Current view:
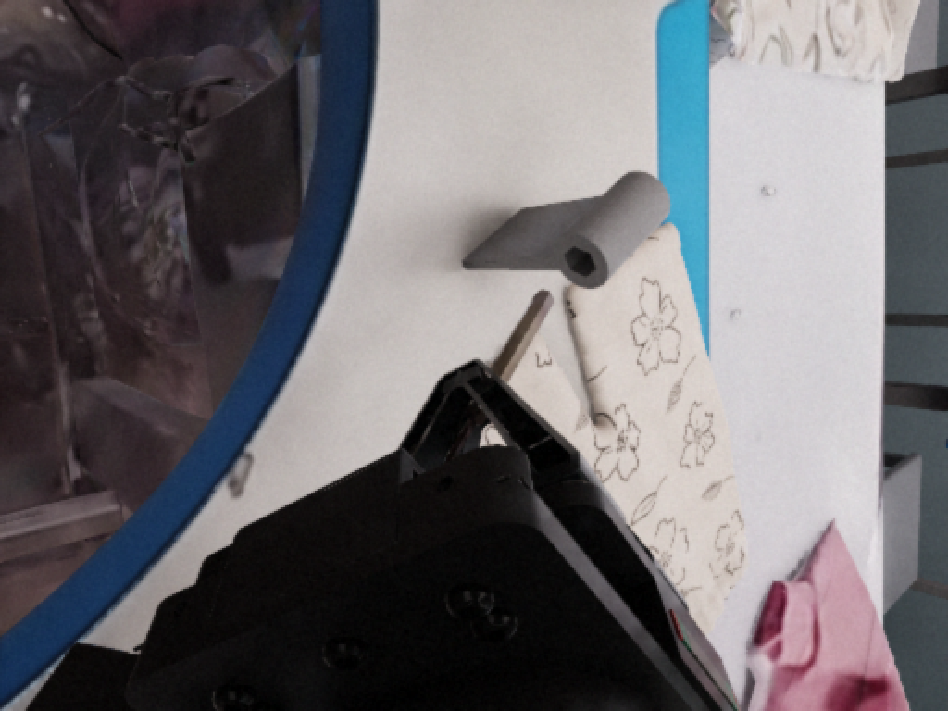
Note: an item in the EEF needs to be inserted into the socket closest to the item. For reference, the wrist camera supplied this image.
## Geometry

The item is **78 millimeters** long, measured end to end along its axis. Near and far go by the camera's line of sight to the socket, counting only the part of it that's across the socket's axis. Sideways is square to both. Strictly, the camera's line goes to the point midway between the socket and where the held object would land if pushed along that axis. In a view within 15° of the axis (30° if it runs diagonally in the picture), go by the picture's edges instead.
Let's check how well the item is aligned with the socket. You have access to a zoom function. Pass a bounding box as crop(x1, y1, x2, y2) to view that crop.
crop(450, 130, 650, 330)
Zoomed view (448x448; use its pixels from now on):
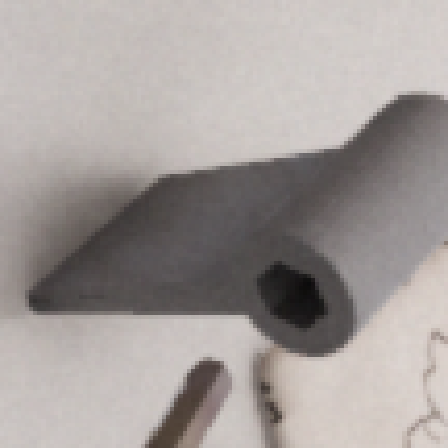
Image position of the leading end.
(214, 371)
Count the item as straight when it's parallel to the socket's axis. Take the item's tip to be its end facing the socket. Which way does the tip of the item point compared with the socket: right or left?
Left
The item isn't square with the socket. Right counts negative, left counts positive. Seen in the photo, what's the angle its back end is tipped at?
-11°
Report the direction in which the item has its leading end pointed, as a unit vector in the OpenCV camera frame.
[0.45, -0.73, 0.52]
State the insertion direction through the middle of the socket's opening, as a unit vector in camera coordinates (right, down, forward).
[0.62, -0.61, 0.49]
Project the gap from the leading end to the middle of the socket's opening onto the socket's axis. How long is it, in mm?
20.5 mm
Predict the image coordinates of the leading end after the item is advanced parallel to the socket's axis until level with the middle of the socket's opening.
(295, 290)
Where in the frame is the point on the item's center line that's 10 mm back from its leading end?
(185, 422)
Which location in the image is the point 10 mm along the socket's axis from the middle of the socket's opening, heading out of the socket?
(252, 335)
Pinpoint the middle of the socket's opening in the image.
(291, 296)
